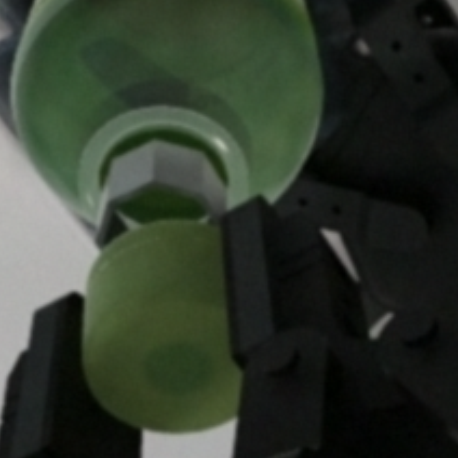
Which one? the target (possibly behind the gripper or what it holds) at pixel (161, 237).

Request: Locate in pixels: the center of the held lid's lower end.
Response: (177,294)
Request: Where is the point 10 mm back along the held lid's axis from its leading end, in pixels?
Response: (178,334)
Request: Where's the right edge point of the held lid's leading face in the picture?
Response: (268,296)
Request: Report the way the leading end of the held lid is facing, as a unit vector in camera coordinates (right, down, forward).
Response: [-0.08, -0.59, 0.80]
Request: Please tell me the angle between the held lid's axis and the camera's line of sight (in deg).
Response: 37.7
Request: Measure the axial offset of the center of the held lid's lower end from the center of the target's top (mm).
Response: 27
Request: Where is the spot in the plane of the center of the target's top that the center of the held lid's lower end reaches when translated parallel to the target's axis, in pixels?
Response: (180,204)
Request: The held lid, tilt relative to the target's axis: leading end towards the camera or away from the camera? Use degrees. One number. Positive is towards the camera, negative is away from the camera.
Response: 1.4
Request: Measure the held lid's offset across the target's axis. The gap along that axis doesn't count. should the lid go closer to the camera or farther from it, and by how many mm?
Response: farther from the camera, 7 mm
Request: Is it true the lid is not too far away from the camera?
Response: Yes
